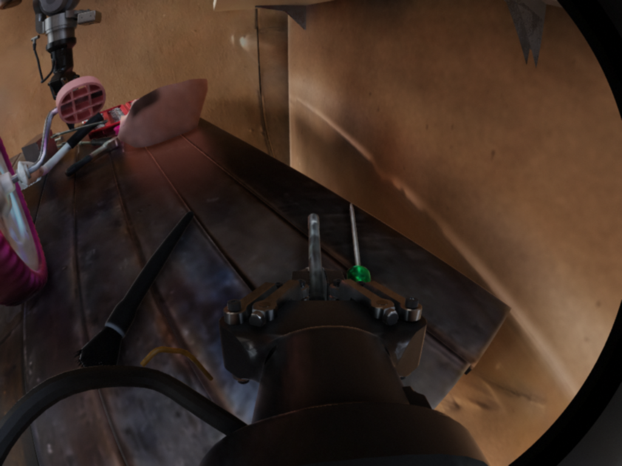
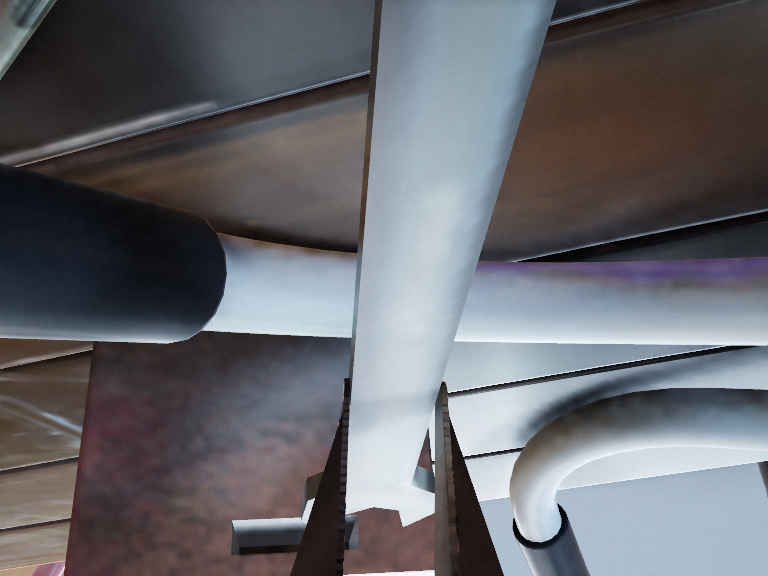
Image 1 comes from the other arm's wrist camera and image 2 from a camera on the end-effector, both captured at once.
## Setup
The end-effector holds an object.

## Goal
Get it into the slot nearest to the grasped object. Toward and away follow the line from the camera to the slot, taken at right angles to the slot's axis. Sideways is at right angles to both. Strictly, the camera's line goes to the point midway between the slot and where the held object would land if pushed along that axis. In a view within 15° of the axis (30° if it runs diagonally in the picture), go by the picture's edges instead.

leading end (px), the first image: [51, 136]
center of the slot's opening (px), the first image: [43, 140]
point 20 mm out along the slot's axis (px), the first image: [50, 137]
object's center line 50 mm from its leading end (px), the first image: [69, 131]
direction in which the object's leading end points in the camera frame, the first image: [-0.94, 0.16, -0.30]
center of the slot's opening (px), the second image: [295, 534]
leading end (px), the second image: [367, 519]
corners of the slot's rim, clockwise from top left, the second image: [232, 520], [357, 515], [358, 549], [231, 555]
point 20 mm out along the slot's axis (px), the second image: [296, 513]
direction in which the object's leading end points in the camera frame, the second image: [-0.08, 0.54, 0.83]
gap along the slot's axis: 33 mm
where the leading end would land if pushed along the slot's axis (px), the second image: [354, 553]
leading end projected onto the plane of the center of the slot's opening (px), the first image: [40, 140]
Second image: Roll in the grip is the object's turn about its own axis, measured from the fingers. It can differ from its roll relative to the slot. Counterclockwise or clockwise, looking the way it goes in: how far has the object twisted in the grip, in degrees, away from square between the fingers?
counterclockwise, 5 degrees
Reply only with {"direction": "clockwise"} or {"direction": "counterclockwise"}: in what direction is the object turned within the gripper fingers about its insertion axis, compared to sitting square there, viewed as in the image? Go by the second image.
{"direction": "counterclockwise"}
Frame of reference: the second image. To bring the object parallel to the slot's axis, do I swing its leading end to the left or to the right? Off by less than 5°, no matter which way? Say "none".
none
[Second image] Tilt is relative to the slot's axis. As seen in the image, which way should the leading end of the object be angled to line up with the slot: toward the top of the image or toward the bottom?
top
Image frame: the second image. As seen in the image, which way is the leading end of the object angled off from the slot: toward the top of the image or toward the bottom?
bottom
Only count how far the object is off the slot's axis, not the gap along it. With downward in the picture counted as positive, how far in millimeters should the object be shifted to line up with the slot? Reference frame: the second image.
-4 mm
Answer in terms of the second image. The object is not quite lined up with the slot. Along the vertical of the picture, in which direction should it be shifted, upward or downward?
Upward
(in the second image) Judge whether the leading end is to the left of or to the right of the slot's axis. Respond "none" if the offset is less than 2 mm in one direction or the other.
right
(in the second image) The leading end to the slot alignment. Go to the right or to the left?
left
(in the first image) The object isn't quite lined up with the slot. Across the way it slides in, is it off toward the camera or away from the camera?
toward
